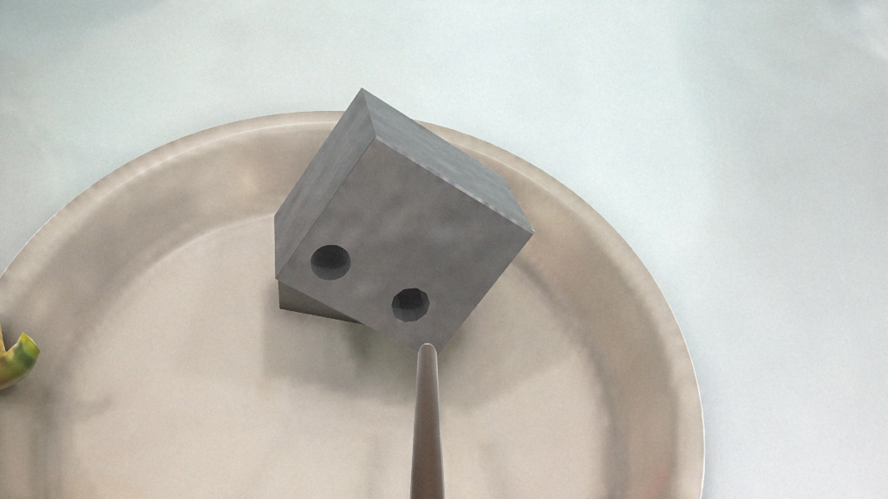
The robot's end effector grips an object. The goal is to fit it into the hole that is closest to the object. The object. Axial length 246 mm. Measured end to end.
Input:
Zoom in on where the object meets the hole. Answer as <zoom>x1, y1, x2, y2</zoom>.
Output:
<zoom>300, 240, 510, 450</zoom>
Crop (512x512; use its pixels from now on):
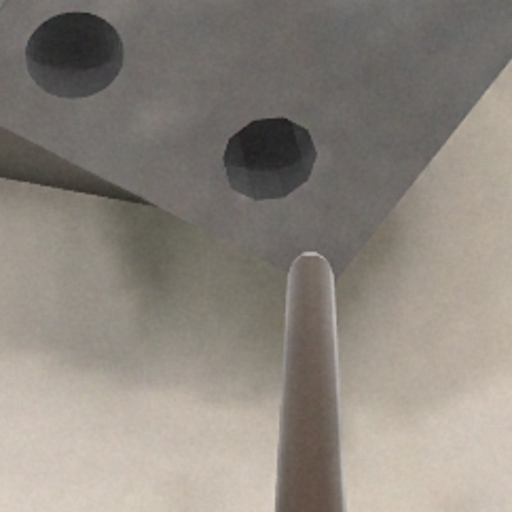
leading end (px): [310, 267]
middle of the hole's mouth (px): [269, 159]
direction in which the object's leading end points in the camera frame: [-0.02, -0.28, 0.96]
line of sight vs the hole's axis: 32°
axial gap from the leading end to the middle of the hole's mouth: 22.3 mm
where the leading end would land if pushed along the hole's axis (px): [276, 144]
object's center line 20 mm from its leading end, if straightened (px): [347, 400]
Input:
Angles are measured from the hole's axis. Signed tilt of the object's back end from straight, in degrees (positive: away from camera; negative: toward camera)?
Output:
-13°
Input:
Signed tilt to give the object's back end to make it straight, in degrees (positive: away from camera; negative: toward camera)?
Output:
+13°
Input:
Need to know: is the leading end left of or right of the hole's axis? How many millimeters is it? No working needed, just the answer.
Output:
1.1 mm right
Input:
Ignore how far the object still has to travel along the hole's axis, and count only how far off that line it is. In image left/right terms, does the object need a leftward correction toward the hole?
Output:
Yes
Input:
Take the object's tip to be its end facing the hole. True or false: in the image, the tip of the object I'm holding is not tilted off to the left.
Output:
True
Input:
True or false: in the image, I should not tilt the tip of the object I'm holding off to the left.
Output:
False
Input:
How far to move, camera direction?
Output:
1.5 mm away from the camera.
